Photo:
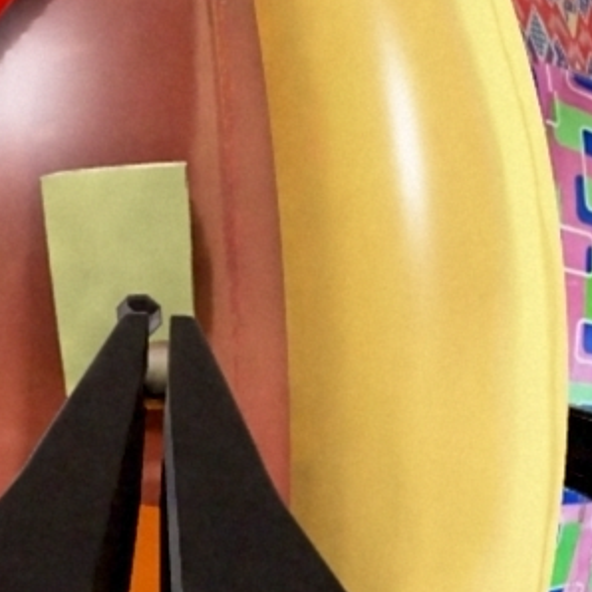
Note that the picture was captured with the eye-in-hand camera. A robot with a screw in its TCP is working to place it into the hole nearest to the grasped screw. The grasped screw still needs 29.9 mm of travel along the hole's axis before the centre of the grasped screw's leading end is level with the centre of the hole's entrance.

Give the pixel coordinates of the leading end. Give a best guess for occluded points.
(160, 360)
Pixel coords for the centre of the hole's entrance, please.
(139, 315)
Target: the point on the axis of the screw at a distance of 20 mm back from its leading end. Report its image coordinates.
(158, 372)
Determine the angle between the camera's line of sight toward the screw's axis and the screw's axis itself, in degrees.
5
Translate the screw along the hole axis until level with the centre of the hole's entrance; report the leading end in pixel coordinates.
(167, 312)
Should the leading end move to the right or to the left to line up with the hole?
Left
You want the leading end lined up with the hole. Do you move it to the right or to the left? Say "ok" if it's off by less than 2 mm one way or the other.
Left
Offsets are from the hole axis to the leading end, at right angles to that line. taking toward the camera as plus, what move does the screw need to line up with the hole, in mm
-2.4 mm
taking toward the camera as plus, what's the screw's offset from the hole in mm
+2.4 mm
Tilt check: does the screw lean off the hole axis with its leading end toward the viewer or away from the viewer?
Away
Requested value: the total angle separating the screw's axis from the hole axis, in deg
17
